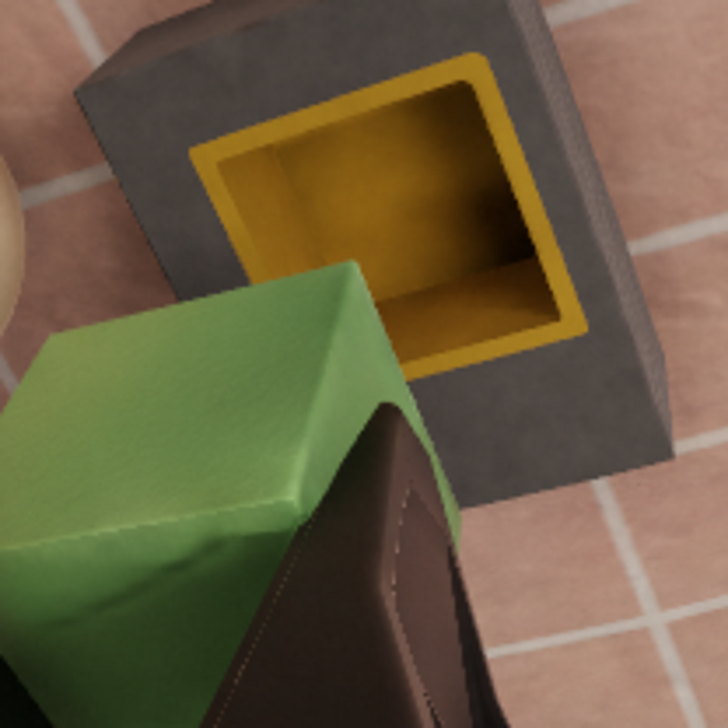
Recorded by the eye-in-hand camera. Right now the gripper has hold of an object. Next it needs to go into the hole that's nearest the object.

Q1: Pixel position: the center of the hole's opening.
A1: [390, 242]
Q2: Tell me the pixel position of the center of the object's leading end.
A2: [259, 430]
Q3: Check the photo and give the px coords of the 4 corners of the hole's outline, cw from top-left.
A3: [213, 161], [469, 77], [563, 320], [322, 384]
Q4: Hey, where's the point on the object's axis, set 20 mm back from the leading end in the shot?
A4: [224, 567]
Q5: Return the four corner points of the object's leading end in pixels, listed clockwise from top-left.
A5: [46, 332], [356, 255], [464, 517], [183, 566]
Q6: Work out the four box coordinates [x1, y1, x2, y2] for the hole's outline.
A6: [213, 77, 563, 384]
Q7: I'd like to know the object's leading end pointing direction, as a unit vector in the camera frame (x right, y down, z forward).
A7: [0.04, -0.45, 0.89]
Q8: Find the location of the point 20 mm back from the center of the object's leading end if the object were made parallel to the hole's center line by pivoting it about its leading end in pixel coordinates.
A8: [208, 559]
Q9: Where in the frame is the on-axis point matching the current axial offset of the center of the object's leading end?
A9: [336, 416]
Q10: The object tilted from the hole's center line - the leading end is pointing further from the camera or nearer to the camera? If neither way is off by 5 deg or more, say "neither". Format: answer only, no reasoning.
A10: neither
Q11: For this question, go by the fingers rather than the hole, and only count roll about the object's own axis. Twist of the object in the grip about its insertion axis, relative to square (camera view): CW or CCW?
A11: CCW
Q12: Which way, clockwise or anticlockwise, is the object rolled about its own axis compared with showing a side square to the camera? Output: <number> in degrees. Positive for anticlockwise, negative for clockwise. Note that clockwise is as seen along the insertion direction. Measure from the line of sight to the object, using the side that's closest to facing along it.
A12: 34
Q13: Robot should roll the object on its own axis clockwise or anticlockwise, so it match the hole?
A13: anticlockwise
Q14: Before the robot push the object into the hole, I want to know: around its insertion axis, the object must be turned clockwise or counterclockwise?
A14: Counterclockwise
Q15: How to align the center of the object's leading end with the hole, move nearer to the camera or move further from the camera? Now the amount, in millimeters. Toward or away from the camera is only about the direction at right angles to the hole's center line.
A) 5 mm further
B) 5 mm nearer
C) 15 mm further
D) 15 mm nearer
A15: B
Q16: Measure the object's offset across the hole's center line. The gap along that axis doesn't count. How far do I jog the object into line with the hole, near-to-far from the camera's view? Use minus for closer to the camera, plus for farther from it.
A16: -5 mm
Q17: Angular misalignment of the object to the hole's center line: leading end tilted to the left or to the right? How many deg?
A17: 5 deg left
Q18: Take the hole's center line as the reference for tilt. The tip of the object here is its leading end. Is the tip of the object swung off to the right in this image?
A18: No.
